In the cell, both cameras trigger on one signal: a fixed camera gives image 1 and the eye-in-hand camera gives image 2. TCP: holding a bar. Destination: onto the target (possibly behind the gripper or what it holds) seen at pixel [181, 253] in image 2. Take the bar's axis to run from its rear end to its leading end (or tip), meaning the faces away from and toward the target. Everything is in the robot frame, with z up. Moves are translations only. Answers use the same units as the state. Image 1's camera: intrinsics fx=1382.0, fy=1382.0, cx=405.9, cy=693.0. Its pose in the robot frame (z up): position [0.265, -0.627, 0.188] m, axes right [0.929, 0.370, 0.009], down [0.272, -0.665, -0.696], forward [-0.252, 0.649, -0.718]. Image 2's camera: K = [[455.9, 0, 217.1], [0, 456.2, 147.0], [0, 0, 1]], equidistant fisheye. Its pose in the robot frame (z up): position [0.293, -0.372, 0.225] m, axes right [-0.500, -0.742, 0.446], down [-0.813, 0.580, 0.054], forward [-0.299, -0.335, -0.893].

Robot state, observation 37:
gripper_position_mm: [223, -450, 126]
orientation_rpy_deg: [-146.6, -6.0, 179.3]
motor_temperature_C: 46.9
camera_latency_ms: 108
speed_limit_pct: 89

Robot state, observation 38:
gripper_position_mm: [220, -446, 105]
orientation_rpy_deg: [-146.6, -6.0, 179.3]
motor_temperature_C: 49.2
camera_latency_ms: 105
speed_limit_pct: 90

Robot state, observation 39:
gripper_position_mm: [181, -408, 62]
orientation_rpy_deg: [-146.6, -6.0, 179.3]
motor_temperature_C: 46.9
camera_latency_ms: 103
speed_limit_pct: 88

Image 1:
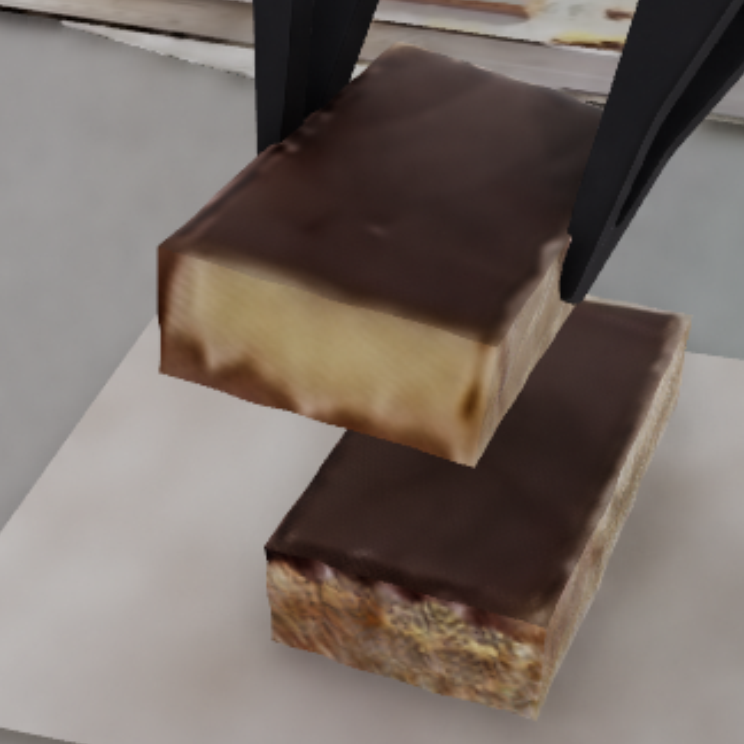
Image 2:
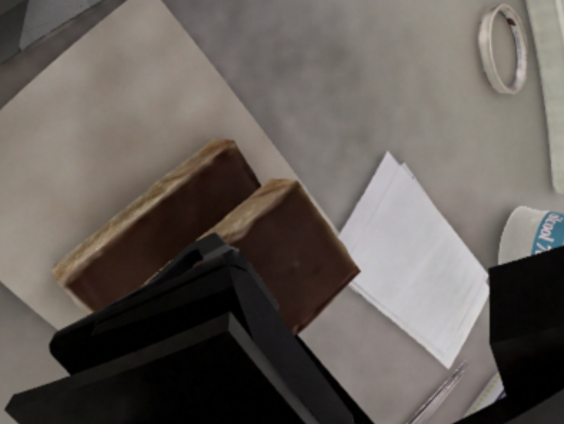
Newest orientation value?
[-146.6, -6.0, 179.3]

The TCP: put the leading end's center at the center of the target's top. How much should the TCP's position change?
[16, 4, -27]

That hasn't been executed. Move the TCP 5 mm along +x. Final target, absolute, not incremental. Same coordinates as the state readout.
[186, -408, 62]

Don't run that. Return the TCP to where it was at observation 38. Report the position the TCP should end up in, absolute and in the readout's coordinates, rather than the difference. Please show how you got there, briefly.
Now at [181, -408, 62]
Move by [39, -38, 43]
x: 181 + 39 = 220
y: -408 - 38 = -446
z: 62 + 43 = 105
=> [220, -446, 105]
